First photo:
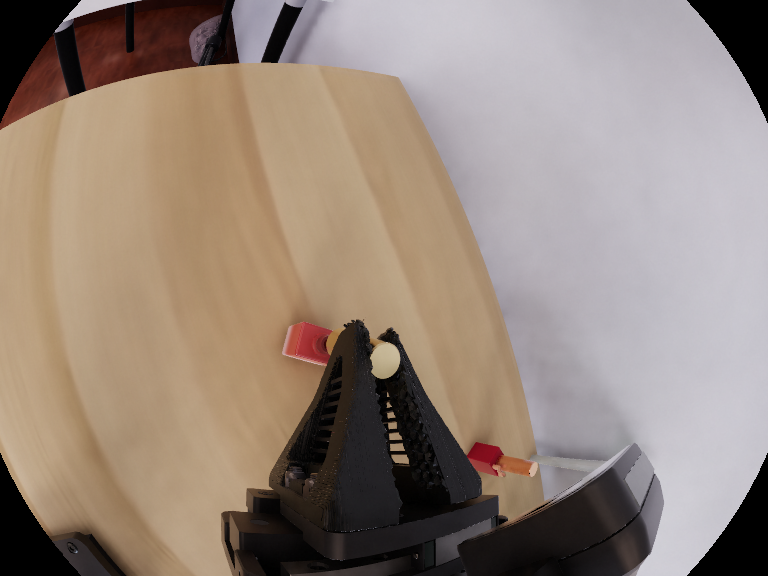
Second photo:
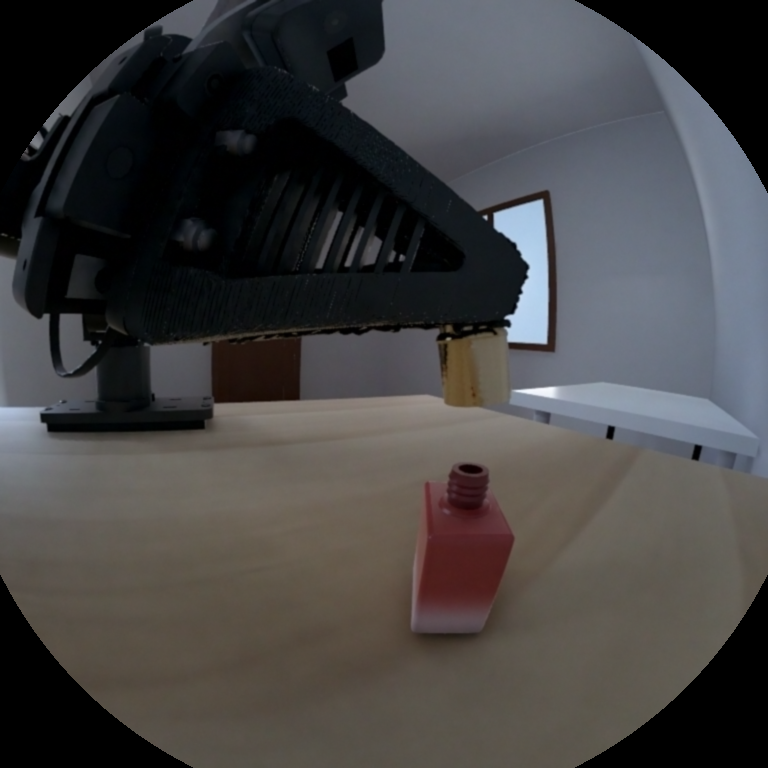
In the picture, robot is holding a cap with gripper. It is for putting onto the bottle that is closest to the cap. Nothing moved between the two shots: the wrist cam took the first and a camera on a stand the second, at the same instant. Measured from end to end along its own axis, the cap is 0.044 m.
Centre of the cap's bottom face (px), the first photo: (341, 344)
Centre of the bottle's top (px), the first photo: (329, 344)
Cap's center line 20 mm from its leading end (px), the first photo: (358, 351)
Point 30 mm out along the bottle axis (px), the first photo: (351, 342)
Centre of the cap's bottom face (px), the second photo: (477, 398)
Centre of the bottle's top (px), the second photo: (470, 468)
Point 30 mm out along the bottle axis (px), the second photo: (483, 353)
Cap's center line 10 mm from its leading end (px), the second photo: (474, 358)
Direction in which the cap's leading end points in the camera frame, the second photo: [0.14, 0.98, 0.14]
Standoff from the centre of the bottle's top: 18.7 mm
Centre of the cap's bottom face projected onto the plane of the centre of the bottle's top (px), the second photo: (469, 468)
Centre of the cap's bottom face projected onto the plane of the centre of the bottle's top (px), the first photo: (328, 345)
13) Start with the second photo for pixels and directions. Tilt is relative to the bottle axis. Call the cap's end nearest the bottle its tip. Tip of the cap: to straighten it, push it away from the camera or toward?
Toward
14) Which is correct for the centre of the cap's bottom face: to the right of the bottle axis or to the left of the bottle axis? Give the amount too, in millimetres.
0.4 mm left
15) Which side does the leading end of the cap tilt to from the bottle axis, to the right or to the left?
Right
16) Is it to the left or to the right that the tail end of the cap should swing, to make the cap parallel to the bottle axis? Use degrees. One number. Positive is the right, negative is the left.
10
